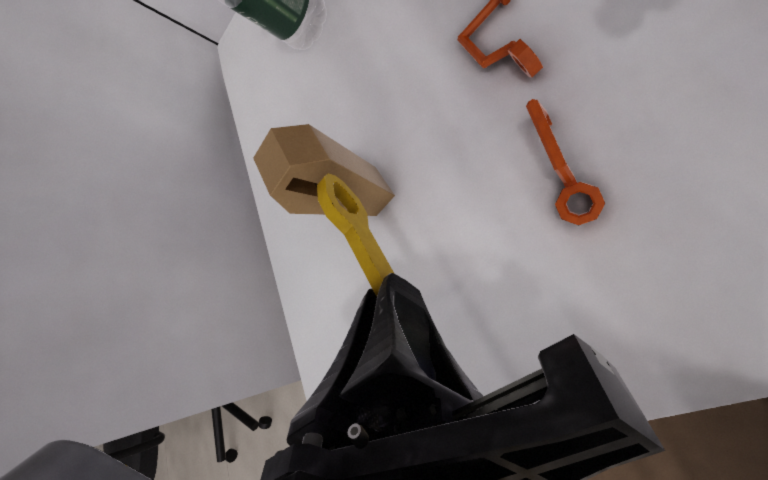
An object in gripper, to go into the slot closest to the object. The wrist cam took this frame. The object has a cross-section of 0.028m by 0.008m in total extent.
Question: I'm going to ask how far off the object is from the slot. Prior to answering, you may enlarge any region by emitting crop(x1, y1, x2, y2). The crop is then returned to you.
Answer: crop(240, 120, 460, 340)
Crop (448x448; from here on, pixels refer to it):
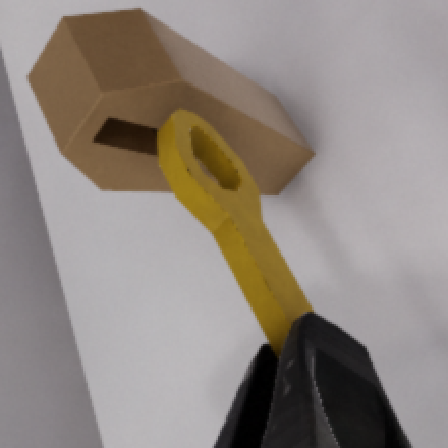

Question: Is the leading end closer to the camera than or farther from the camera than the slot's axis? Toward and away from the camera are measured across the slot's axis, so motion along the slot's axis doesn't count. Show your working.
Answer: Leading end at (179, 119), slot at (140, 138)
Gap along the axis ≈ 9.8 mm
Pushed straight in, it lands at (166, 97)
Its miss has a component of 24.7 px closer to the camera
Scale that way ≈ 2.17 px/mm
Offset = 24.7 / 2.17 = 11.4 mm
Answer: closer

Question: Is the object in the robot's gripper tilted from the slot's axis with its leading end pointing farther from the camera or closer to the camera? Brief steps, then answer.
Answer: Leading end at (179, 119)
50 mm back along its center line: (252, 253)
If it were straight, that would be at (253, 247)
The difference has a component of 4.9 px farther from the camera
At about 1.72 px/mm, that's 4.9 / 1.72 = 2.8 mm
Its back end leans asin(2.8 / 50) = 3° that way, so its leading end points closer to the camera
Answer: closer

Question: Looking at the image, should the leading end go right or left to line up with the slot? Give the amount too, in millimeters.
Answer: 13.3 mm left

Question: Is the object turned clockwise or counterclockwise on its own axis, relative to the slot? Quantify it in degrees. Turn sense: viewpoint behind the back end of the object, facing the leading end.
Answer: 1° clockwise

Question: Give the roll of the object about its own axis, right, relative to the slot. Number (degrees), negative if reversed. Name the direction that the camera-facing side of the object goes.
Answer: 1
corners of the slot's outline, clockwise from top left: (108, 116), (185, 136), (168, 158), (91, 141)
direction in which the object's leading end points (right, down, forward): [-0.46, -0.80, 0.39]
